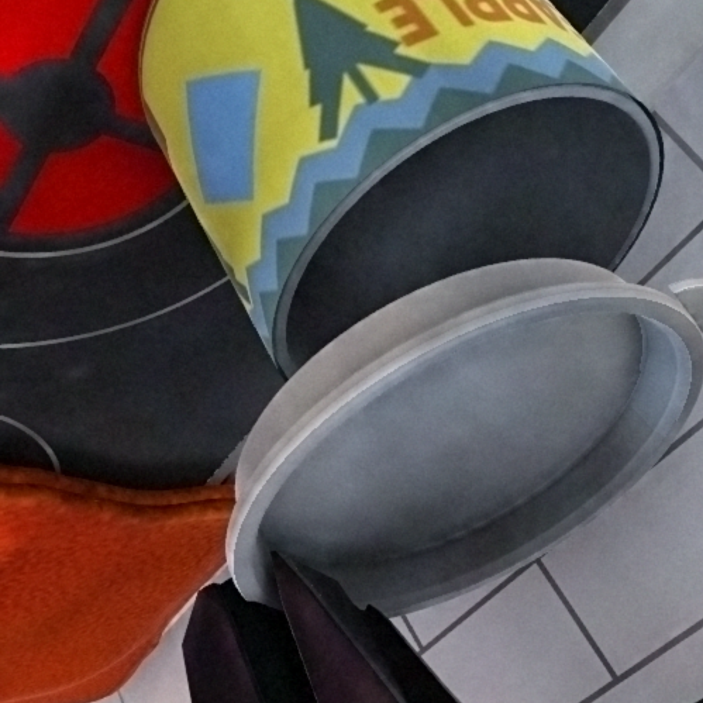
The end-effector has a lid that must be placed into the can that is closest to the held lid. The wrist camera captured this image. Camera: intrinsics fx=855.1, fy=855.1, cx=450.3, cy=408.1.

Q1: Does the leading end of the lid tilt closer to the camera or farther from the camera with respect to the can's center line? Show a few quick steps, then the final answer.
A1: Leading end at (451, 427)
10 mm back along its center line: (485, 488)
If it were straight, that would be at (489, 489)
The difference has a component of 3.0 px closer to the camera
At about 2.59 px/mm, that's 3.0 / 2.59 = 1.2 mm
Its rear end leans asin(1.2 / 10) = 7° that way, so its leading end points farther from the camera
So: farther

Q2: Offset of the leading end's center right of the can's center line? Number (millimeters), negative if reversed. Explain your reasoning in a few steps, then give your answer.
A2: Leading end at (451, 427), can at (478, 274)
Gap along the axis ≈ 19.4 mm
Pushed straight in, it lands at (385, 320)
Its miss has a component of 102.6 px left
Scale that way ≈ 7.04 px/mm
Offset = 102.6 / 7.04 = 14.6 mm
So: -14.6

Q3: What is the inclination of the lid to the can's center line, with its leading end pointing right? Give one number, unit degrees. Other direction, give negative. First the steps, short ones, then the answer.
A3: Leading end at (451, 427)
10 mm back along its center line: (485, 488)
If it were straight, that would be at (489, 489)
The difference has a component of 2.0 px left
At about 7.91 px/mm, that's 2.0 / 7.91 = 0.3 mm
Its rear end leans asin(0.3 / 10) = 2° that way, so its leading end points right
So: 2
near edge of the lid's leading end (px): (361, 317)
